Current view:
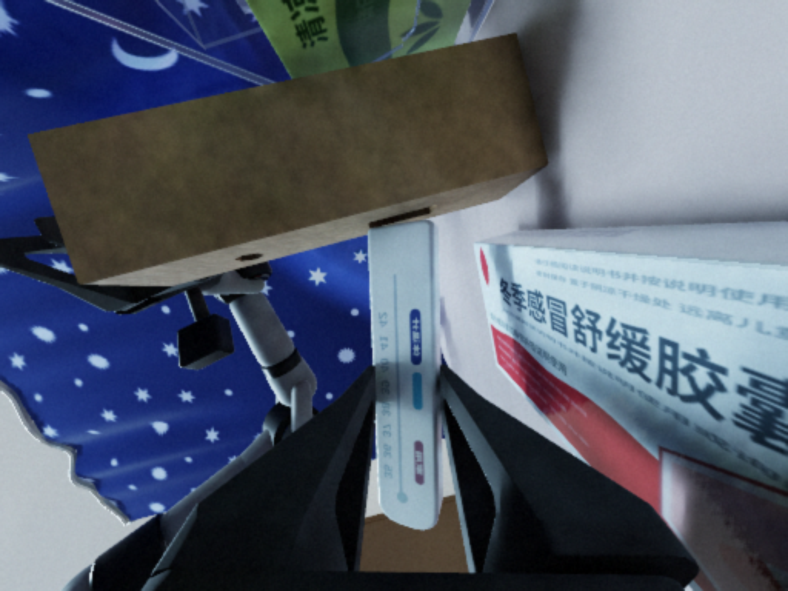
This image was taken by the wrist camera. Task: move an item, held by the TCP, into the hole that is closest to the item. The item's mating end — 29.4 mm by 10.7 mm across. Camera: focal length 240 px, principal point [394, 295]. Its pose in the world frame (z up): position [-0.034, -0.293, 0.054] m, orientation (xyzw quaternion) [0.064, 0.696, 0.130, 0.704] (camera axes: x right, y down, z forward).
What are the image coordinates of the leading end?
[403, 223]
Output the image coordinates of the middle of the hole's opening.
[401, 217]
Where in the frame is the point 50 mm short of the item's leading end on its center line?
[406, 338]
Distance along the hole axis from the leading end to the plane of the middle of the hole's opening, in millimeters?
3.5 mm
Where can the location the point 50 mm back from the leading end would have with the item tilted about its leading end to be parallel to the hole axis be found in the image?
[434, 336]
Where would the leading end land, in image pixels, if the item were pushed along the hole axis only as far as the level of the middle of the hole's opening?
[400, 215]
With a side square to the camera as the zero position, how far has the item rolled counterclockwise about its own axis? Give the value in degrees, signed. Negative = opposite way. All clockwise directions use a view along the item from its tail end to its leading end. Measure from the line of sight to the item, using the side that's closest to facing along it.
20
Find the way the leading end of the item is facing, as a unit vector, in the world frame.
[-0.01, -0.97, -0.24]
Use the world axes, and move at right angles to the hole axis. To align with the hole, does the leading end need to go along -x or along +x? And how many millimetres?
Can't tell exactly from this view: probably between 1.0 mm -x and 10.0 mm +x. A closer look or another angle would help.
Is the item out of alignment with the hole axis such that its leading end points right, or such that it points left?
Right
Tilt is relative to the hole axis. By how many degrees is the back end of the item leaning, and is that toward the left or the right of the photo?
14°, toward the left.
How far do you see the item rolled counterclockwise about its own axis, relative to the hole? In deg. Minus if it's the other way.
28
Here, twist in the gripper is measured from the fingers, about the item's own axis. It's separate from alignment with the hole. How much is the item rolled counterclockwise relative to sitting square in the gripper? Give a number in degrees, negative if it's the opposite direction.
21
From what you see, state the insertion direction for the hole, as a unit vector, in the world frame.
[0.05, -1.00, 0.00]
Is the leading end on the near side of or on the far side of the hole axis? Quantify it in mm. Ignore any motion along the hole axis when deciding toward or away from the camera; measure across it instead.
Unclear from this view: probably between 10.0 mm to the near side and 1.0 mm to the far side. I'd look again from closer, or from another side.
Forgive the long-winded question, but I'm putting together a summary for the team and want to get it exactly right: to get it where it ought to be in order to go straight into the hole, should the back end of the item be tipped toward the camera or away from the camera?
Toward
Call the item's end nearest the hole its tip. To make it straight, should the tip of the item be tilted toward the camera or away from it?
The tip should be tilted 2° away from the camera.
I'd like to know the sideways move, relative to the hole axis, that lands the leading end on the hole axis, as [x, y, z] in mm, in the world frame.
[3.4, 0.2, -0.5]
